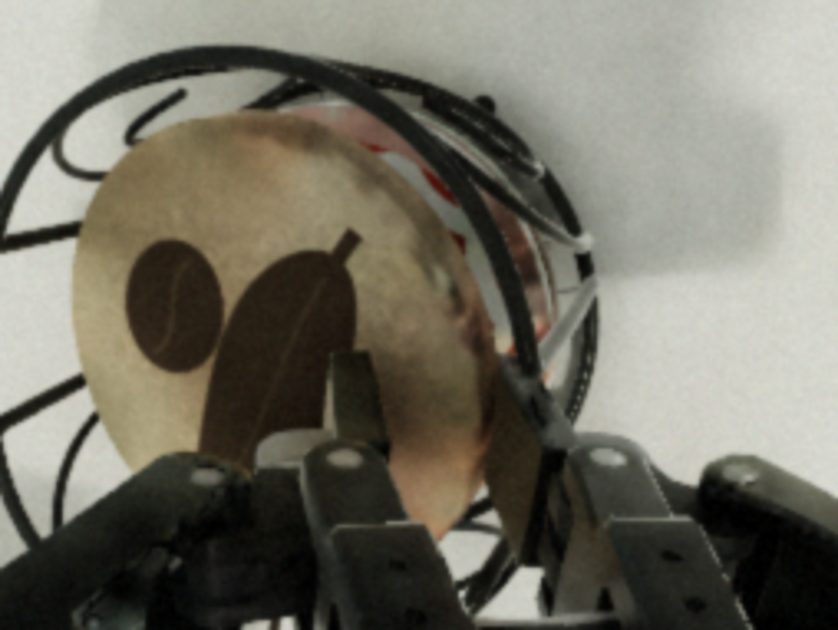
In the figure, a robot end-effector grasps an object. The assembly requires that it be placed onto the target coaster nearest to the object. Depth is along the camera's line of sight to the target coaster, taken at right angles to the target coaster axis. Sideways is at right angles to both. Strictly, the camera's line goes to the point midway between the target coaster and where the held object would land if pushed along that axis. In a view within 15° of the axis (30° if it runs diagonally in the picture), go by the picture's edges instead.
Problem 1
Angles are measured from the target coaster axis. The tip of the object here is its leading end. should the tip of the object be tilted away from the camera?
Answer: yes
